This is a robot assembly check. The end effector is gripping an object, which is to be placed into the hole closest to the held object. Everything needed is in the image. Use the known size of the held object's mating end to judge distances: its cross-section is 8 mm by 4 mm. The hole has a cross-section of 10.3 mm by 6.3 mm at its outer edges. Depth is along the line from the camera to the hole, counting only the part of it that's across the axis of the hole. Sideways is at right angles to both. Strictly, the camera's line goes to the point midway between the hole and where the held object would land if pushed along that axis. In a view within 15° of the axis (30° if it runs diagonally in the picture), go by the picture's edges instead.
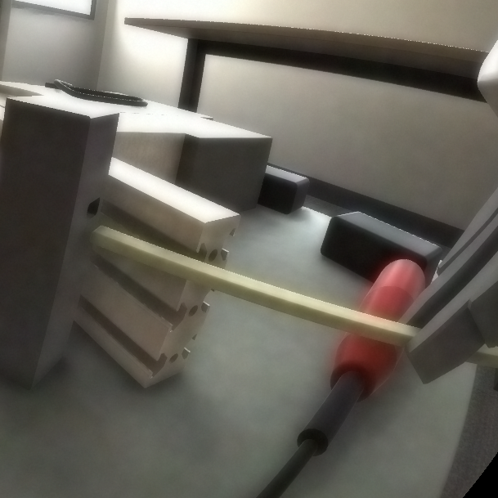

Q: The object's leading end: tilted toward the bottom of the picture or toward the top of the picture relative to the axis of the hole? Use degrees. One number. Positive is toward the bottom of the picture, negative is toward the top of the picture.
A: -3
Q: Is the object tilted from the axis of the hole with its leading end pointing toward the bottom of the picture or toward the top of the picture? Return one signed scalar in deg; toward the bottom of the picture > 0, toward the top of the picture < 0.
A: -3
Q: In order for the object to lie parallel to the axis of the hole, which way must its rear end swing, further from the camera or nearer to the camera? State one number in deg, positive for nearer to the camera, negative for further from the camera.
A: 0
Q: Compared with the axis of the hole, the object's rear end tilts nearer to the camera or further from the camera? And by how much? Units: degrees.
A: 0°
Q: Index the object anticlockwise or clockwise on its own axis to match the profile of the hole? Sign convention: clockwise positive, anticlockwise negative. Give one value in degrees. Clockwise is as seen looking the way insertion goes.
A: 1
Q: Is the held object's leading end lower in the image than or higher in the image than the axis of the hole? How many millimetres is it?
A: Lower, 7 mm
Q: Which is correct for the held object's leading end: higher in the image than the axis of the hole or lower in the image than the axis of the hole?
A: Lower
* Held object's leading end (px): [94, 233]
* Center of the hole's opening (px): [92, 209]
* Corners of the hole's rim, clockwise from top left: [88, 204], [100, 196], [96, 214], [84, 222]
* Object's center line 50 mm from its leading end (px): [242, 287]
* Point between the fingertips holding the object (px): [408, 355]
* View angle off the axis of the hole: 73°
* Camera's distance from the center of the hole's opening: 13.9 cm
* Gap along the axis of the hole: 3 mm
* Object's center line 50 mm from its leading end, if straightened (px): [246, 278]
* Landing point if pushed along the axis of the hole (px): [86, 230]
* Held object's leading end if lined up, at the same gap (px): [100, 211]
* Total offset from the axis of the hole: 7 mm
